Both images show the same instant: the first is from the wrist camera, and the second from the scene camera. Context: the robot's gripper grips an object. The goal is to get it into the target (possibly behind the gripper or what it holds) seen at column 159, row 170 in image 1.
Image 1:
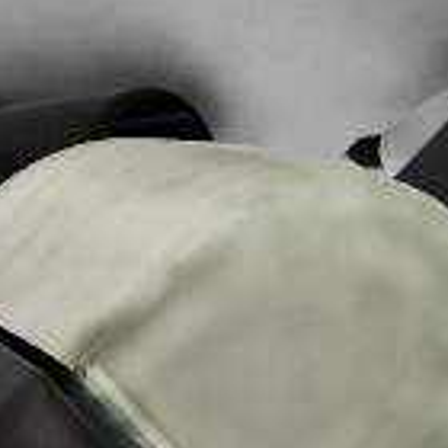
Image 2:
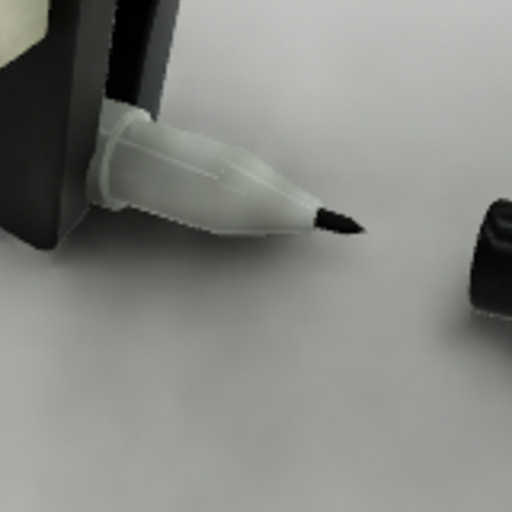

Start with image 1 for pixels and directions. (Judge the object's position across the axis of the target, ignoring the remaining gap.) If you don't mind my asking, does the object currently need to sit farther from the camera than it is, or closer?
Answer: closer
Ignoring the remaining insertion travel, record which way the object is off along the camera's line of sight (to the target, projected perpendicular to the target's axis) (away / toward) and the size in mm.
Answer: Away, 3.4 mm
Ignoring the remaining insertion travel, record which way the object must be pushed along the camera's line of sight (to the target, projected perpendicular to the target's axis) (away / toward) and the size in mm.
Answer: Toward, 3.4 mm
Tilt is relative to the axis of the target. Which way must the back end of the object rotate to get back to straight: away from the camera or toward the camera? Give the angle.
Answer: Away from the camera, 8°
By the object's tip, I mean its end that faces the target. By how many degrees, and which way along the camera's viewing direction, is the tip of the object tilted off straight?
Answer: 8° away from the camera
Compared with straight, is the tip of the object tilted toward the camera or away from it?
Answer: The tip is tilted 8° away from the camera.
